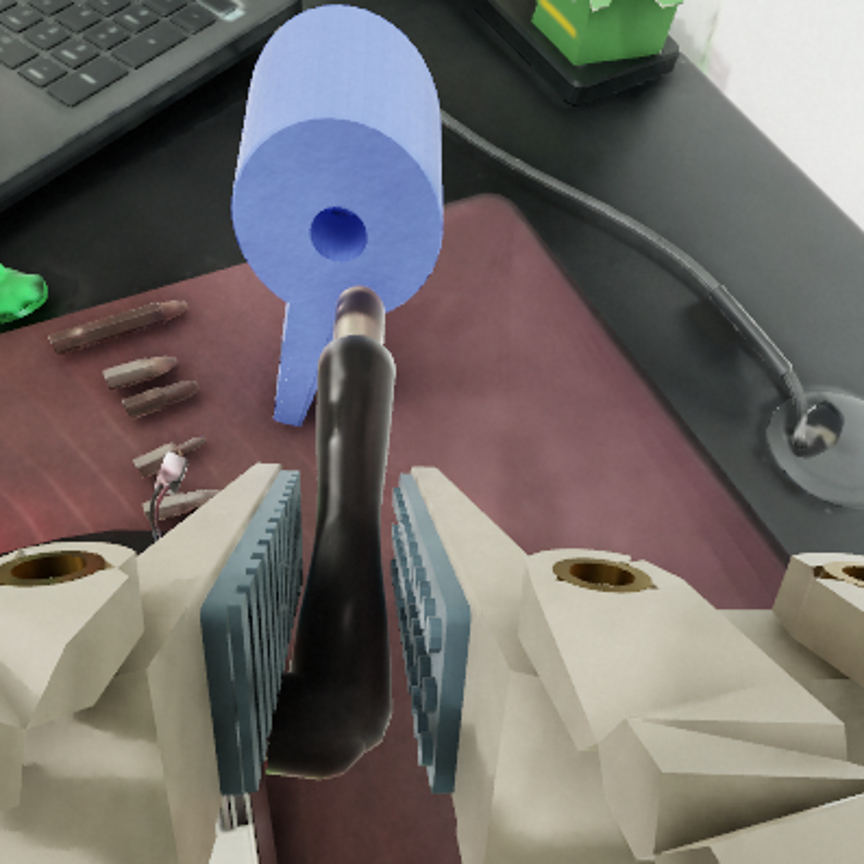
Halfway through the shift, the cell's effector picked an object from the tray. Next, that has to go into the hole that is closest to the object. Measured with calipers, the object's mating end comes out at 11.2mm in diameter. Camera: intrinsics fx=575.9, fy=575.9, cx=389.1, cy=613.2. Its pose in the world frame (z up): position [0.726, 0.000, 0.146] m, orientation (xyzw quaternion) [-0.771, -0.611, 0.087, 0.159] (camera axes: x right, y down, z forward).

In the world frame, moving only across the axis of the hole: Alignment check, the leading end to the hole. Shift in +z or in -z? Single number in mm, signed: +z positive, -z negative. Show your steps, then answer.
Move right ≈ -6.0 mm, along [0.25, 0.97, -0.06]
Move away from the camera ≈ 2.0 mm, along [-0.01, -0.05, -1.00]
z: -6.0 × -0.06 + 2.0 × -1.0 = -1.6 mm
=> -1.6
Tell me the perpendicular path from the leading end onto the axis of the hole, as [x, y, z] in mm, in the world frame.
[-1.6, -5.9, -1.6]
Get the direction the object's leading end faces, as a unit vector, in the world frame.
[-0.95, 0.26, -0.18]
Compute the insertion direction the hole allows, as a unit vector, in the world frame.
[-0.97, 0.25, 0.00]
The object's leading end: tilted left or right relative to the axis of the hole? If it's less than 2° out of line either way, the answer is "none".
none
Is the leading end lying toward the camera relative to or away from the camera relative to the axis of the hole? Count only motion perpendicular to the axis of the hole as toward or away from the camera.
Toward
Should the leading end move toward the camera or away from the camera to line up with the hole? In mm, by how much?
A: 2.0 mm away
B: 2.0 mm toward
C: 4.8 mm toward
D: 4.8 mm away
A
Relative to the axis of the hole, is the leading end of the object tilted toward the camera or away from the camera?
Away
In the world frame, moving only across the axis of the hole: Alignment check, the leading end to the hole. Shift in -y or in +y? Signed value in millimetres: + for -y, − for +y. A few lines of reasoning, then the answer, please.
Move right ≈ -6.0 mm, along [0.25, 0.97, -0.06]
Move away from the camera ≈ 2.0 mm, along [-0.01, -0.05, -1.00]
y: -6.0 × 0.97 + 2.0 × -0.05 = -5.9 mm
=> 5.9
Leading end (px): (360, 305)
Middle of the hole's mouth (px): (338, 236)
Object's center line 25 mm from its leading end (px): (355, 375)
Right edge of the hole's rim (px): (367, 239)
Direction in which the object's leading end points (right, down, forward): [0.01, -0.86, 0.52]
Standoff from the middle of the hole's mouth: 24.3 mm
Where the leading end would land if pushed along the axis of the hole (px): (363, 231)
